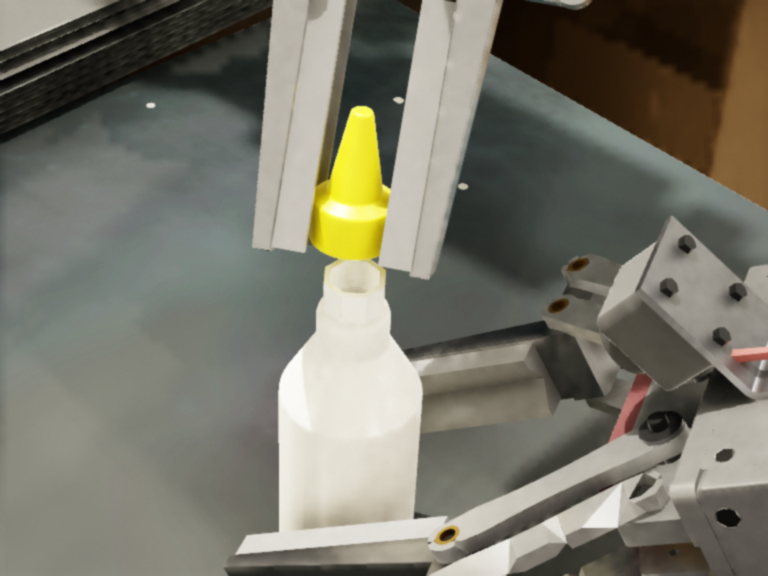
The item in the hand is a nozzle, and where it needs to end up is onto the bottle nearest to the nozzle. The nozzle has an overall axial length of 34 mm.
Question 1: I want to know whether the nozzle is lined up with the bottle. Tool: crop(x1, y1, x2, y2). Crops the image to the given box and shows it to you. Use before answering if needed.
crop(240, 40, 540, 340)
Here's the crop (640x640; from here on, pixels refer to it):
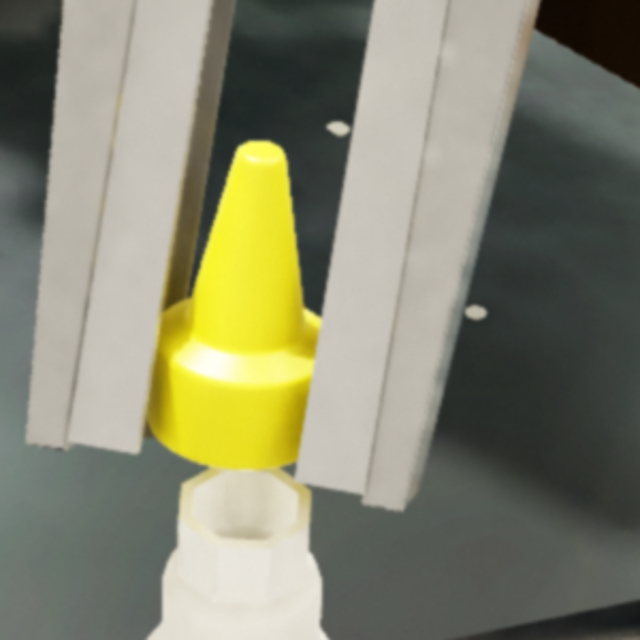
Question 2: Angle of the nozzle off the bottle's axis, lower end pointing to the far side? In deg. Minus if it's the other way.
-7
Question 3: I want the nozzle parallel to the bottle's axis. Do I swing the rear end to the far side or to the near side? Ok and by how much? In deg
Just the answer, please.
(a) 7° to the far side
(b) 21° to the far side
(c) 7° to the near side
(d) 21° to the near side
c
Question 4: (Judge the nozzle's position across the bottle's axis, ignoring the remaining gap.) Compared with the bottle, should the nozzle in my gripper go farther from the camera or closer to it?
It should go closer to the camera.
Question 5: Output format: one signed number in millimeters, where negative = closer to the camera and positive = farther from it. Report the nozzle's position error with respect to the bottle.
2.8
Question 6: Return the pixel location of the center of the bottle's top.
[245, 504]
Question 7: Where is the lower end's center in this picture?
[236, 424]
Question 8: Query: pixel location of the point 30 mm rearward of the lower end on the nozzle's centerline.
[258, 183]
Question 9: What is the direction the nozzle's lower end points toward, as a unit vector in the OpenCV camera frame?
[-0.09, 0.83, 0.55]
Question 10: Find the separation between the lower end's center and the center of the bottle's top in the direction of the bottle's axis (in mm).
9.2 mm
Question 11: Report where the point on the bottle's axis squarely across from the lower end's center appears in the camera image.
[247, 440]
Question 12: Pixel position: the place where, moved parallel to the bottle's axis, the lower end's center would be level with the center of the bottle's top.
[234, 488]
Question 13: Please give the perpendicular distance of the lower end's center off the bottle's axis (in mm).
3.1 mm
